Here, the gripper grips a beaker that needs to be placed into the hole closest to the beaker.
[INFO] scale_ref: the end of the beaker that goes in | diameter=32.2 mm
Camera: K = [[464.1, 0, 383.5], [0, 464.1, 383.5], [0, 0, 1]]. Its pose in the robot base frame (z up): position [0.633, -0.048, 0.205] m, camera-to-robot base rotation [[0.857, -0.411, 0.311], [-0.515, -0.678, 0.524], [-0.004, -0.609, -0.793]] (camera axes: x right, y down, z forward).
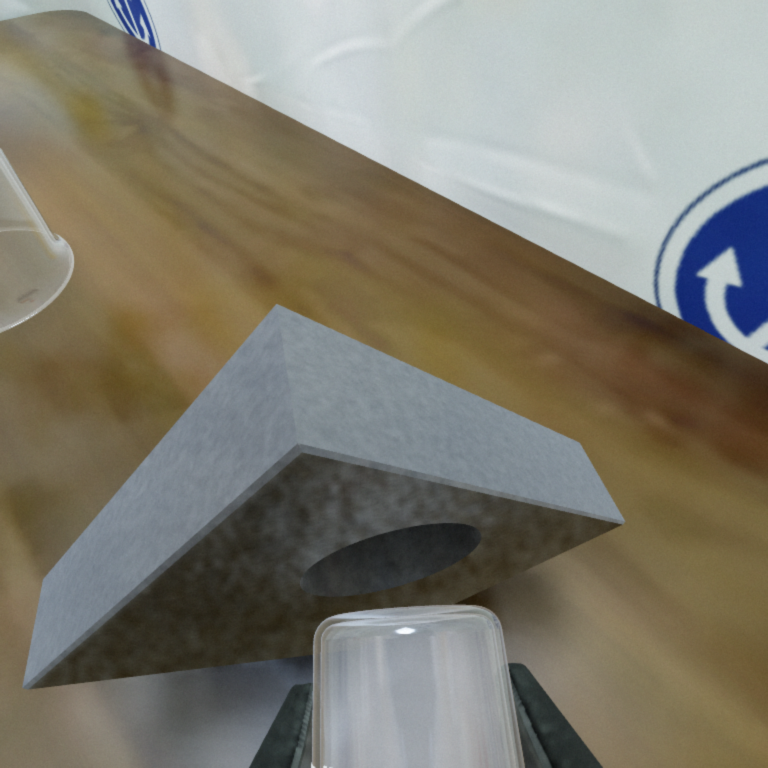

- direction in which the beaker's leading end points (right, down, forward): [-0.06, -0.87, 0.50]
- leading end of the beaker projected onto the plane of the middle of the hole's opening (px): (394, 567)
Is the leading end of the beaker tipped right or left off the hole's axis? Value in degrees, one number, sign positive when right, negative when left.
+11
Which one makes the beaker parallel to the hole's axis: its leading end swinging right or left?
left
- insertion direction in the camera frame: [-0.24, -0.77, 0.59]
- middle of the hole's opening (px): (393, 563)
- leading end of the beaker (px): (405, 612)
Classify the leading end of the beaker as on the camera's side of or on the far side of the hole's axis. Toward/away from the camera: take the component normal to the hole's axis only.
far side
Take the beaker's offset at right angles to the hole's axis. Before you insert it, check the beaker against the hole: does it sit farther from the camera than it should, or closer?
Farther
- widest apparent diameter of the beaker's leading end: 175 px
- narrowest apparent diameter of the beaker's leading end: 12 px
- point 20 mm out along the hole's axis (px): (425, 691)
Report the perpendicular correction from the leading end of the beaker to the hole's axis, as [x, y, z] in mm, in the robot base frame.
[-0.3, 0.1, 2.9]
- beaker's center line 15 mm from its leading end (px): (413, 715)
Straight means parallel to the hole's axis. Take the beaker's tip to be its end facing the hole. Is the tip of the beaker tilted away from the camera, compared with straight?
No
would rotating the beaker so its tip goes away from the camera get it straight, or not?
yes
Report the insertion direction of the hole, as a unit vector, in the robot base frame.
[0.30, 0.96, 0.00]
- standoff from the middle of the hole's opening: 7.8 mm
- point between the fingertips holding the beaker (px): (409, 694)
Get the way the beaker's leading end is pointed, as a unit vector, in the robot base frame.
[0.46, 0.88, 0.13]
